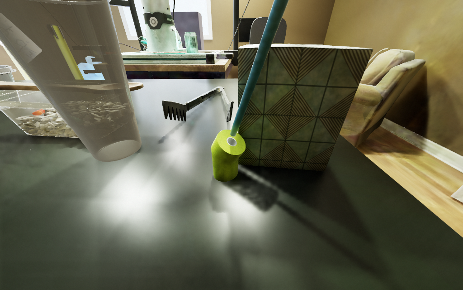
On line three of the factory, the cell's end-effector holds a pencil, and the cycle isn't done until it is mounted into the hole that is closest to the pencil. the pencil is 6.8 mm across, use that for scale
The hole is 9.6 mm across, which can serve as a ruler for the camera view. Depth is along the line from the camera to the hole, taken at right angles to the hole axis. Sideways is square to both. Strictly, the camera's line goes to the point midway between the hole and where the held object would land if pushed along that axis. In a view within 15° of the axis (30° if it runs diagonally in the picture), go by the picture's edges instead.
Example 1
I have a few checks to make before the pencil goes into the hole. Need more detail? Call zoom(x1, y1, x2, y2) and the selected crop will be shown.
zoom(170, 60, 270, 160)
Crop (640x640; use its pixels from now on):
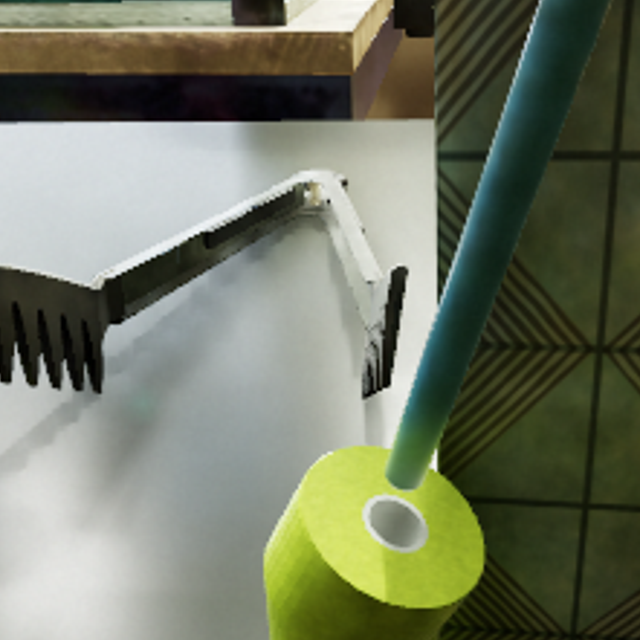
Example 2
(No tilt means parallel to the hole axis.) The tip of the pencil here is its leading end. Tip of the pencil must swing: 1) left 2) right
1
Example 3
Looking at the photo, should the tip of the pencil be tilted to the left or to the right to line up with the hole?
To the left.
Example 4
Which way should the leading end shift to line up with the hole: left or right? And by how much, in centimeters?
0.32 cm right
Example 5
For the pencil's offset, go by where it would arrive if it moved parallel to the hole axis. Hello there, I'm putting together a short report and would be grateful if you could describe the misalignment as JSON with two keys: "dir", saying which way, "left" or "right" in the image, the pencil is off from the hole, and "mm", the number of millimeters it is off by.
{"dir": "left", "mm": 3.2}
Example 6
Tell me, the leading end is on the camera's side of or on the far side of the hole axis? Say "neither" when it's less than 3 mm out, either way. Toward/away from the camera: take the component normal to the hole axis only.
Far side
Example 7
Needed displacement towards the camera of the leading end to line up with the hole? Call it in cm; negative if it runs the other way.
0.44
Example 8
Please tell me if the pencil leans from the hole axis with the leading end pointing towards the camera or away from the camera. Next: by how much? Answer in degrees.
9° away
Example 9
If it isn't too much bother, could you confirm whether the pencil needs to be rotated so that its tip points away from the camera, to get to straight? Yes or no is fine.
No
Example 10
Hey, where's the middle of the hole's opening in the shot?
(395, 523)
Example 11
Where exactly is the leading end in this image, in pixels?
(403, 477)
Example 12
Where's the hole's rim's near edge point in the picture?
(384, 540)
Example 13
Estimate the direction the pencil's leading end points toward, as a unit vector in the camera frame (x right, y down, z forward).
[-0.21, 0.55, 0.81]
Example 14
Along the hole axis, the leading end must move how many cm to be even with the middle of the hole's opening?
0.52 cm
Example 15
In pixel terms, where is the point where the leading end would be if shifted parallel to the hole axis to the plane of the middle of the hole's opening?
(390, 496)
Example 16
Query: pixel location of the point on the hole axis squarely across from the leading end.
(409, 504)
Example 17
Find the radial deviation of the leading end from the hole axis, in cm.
0.54
